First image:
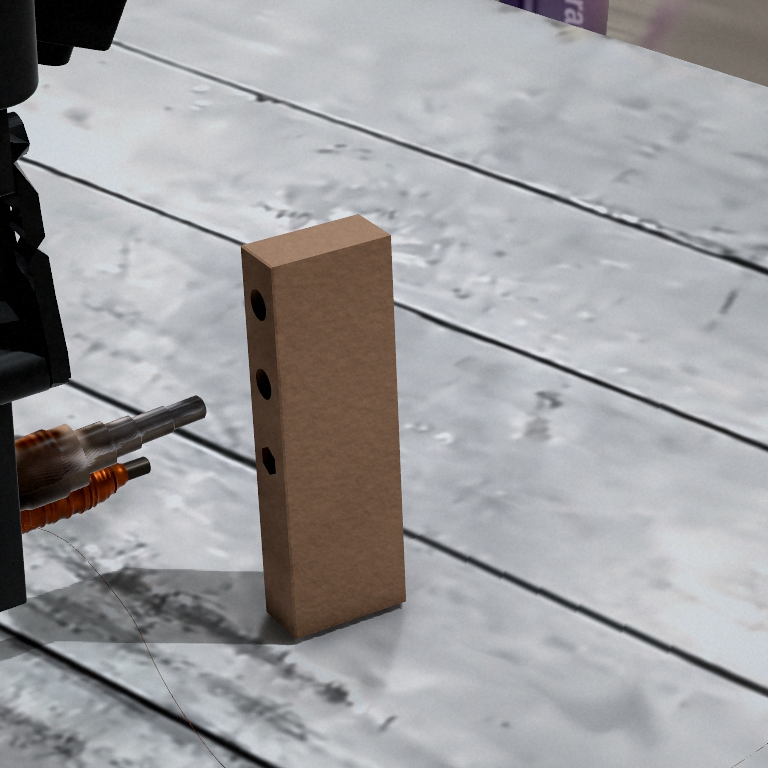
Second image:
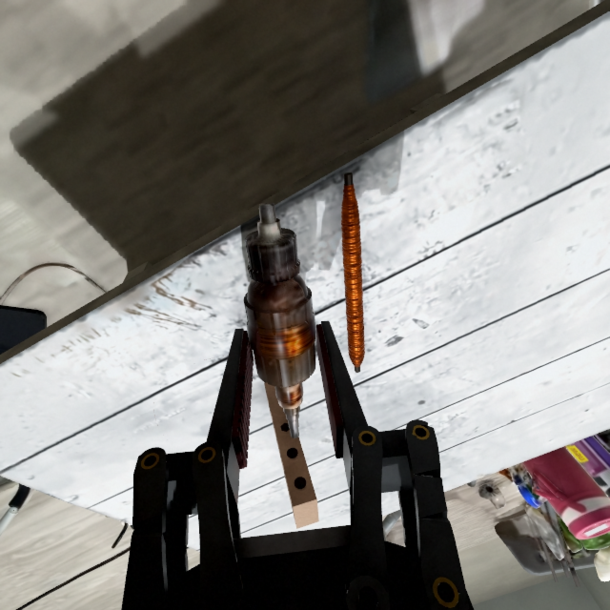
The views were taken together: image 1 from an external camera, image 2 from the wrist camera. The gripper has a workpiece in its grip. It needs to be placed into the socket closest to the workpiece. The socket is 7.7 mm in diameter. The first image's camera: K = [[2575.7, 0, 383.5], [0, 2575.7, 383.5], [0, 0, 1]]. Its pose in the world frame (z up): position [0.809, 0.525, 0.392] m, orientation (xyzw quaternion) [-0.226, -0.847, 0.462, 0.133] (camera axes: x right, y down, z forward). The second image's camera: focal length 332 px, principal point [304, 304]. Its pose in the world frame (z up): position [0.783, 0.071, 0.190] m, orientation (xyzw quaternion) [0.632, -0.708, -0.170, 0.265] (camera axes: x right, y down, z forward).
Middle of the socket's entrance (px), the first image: [263, 384]
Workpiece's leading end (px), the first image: [202, 405]
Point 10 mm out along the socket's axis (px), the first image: [225, 395]
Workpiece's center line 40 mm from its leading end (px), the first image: [46, 466]
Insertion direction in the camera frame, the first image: [0.86, -0.26, 0.43]
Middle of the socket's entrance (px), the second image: [292, 453]
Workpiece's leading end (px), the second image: [295, 435]
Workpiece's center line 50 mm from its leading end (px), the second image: [287, 378]
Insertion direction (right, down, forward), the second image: [0.06, 0.81, 0.59]
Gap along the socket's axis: 1.44 cm
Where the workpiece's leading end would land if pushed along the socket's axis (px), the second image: [296, 447]
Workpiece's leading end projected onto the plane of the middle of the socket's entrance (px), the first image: [256, 389]

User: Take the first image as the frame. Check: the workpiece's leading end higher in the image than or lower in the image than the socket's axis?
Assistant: Lower

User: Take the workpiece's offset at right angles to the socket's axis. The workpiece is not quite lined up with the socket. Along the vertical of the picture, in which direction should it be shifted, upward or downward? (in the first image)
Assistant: Upward

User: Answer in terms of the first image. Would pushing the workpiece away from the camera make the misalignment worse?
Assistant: Yes

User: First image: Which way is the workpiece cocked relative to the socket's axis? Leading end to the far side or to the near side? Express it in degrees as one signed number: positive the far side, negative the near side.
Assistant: -4

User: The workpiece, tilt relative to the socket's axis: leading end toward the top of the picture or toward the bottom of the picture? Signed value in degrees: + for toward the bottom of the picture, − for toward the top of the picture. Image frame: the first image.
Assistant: -5

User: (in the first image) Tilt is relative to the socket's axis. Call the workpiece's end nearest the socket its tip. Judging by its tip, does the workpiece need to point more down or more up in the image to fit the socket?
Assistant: down
